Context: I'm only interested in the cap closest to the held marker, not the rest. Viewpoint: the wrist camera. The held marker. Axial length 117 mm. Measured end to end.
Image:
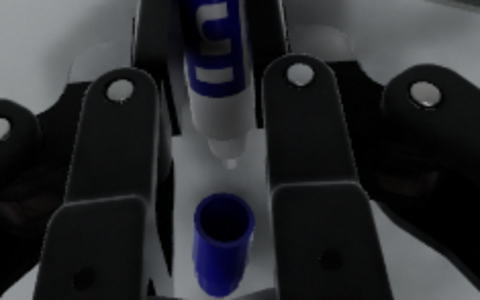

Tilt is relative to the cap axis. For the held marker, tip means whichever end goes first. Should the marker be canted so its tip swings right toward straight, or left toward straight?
Left
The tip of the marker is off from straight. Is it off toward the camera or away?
away
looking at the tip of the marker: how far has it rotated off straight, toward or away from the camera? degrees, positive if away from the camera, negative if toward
+3°
